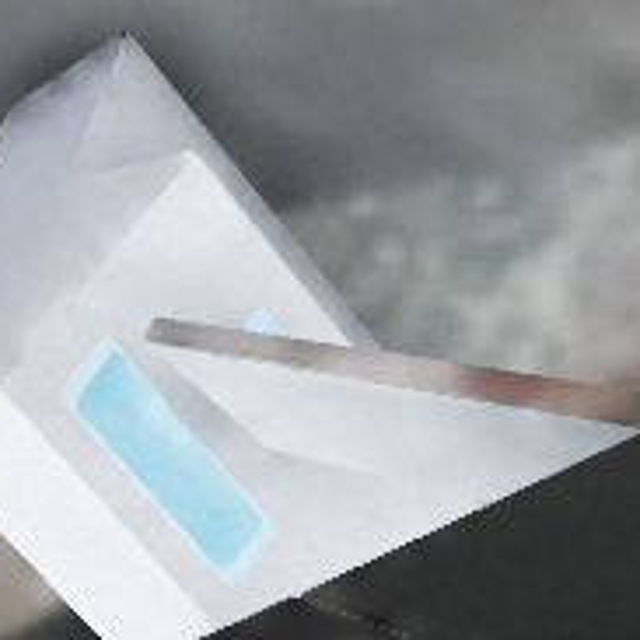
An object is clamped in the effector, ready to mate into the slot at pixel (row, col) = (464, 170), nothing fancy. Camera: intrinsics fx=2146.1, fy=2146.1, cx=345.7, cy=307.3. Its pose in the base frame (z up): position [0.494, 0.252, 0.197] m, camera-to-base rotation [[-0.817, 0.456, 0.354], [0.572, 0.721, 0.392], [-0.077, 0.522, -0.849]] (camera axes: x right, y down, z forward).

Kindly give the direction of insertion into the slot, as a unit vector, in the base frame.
[0.82, 0.00, -0.57]
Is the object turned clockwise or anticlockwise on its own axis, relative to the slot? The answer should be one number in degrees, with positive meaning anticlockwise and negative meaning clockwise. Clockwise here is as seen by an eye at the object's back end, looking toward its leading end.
+11
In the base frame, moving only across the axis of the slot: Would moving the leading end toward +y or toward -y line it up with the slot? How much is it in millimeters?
5 mm +y
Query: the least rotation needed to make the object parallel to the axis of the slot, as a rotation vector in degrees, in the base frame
[3, -8, 4]
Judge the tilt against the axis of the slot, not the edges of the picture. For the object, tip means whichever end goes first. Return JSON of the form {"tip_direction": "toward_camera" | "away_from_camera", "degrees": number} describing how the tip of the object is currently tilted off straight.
{"tip_direction": "away_from_camera", "degrees": 3}
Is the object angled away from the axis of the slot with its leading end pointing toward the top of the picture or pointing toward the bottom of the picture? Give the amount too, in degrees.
9 degrees up
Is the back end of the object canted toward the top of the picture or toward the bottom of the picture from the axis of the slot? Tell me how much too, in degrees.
9 degrees down
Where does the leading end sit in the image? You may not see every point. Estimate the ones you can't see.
[208, 384]
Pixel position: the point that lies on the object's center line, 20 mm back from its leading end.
[335, 411]
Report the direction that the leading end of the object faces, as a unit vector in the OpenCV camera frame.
[-0.59, -0.08, 0.80]
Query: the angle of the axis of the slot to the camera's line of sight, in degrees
34
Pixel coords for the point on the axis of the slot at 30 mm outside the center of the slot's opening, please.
[373, 456]
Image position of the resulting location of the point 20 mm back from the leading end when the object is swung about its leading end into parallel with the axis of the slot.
[344, 372]
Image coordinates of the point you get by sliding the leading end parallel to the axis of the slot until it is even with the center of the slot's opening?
[164, 388]
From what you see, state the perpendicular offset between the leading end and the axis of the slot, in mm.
7
